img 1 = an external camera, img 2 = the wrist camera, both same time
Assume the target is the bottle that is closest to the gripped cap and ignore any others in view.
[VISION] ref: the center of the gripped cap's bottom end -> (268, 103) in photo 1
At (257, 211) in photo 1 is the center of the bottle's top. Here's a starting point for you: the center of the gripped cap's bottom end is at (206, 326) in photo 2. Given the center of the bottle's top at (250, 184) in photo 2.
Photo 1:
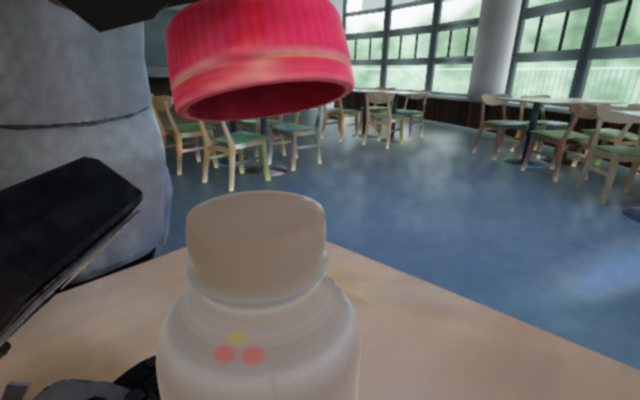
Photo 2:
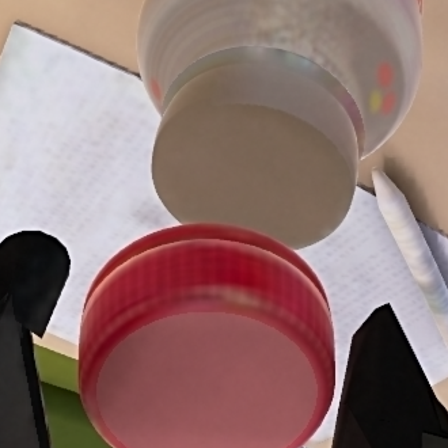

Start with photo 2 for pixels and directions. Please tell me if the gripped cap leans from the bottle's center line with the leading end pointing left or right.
left
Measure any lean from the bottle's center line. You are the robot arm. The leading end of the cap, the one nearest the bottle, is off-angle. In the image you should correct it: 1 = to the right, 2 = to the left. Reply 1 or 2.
1
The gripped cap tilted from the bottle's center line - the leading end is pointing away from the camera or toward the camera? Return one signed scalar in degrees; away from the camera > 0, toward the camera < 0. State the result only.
15.2
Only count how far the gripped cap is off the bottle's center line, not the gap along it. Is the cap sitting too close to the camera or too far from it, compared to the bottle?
Too far
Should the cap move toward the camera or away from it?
toward
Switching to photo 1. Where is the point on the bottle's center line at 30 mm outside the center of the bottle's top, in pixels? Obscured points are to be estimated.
(252, 98)
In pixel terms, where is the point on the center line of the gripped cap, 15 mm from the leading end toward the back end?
(257, 38)
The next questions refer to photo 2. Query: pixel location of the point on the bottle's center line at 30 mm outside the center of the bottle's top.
(223, 311)
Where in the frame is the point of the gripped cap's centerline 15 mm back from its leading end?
(206, 387)
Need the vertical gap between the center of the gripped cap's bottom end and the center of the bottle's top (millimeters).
29.2 mm
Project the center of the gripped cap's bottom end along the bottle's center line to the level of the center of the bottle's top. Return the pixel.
(234, 204)
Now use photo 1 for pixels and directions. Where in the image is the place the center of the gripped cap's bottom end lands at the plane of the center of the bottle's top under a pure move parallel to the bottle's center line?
(272, 217)
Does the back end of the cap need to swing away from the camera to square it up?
No
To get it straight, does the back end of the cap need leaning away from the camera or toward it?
Toward the camera
